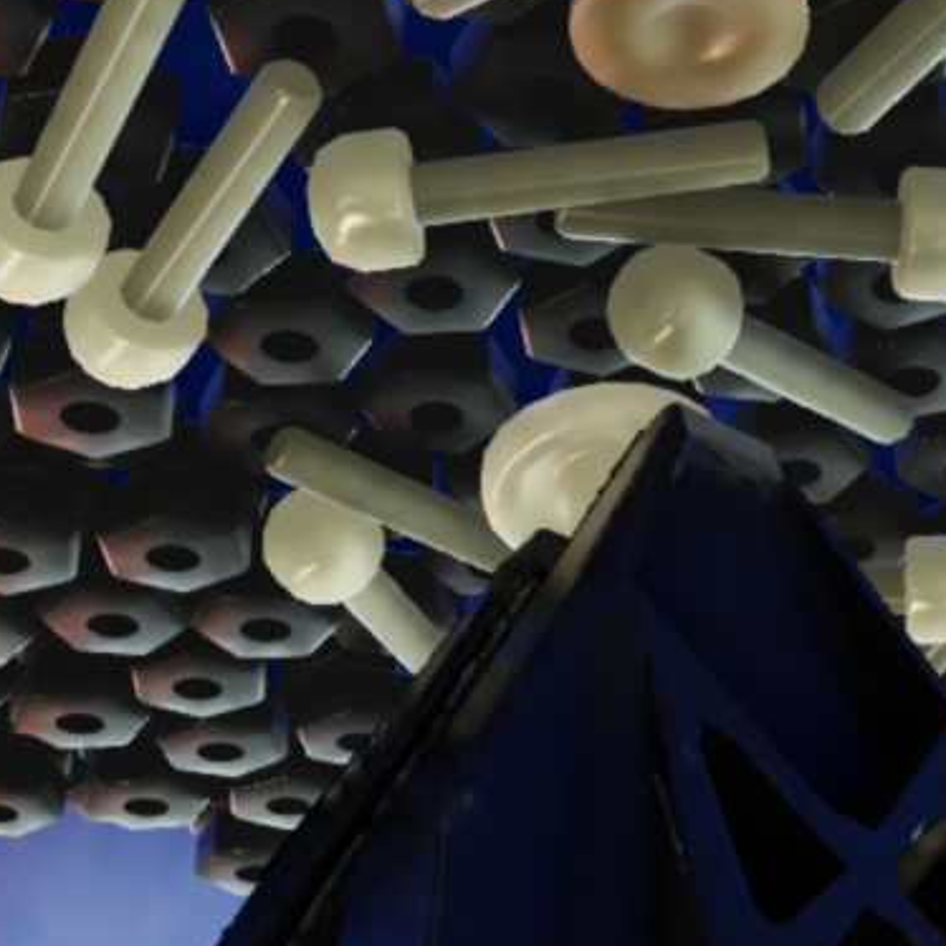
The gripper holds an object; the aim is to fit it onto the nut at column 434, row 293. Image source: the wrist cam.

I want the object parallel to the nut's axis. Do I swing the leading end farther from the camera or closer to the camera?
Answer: Closer
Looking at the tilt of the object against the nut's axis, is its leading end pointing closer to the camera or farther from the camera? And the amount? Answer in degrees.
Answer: Farther, 8°
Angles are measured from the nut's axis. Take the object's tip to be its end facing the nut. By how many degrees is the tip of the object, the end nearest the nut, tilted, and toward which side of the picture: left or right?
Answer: 4° to the left
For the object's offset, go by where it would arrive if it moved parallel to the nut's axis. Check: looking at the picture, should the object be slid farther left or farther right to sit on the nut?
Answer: Farther left
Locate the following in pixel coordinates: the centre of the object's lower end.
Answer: (605, 466)
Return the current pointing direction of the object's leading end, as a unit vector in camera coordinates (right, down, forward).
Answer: [-0.14, -0.73, 0.67]
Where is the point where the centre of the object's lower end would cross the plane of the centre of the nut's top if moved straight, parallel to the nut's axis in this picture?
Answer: (601, 289)
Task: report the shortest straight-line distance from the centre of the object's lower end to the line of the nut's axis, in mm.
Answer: 8.2 mm
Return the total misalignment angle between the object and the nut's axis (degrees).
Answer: 9°
